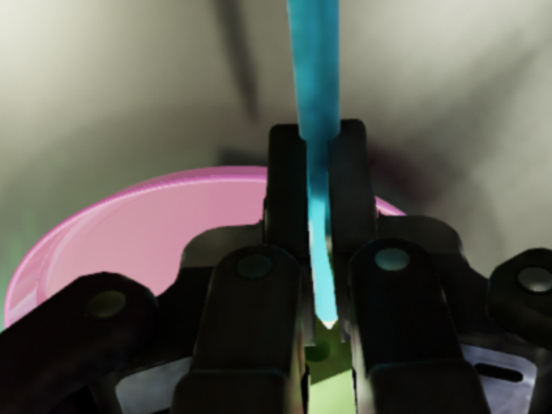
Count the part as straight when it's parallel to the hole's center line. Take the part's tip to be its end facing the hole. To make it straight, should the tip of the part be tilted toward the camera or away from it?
The tip should be tilted 18° toward the camera.
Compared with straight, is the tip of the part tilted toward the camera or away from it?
The tip is tilted 18° away from the camera.
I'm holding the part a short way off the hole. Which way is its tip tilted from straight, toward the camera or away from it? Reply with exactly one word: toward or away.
away
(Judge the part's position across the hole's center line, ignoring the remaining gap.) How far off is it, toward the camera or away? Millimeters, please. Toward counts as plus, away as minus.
+2.1 mm
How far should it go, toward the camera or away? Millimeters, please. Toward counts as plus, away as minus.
-2.1 mm
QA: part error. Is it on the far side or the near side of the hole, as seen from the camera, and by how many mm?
Near side, 2.1 mm
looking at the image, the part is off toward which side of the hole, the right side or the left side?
the right side
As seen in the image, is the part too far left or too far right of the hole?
Too far right
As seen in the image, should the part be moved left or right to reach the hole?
Left
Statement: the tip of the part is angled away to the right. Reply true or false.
true
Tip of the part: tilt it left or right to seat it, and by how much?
Left by 5°
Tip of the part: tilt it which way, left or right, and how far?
5° to the left
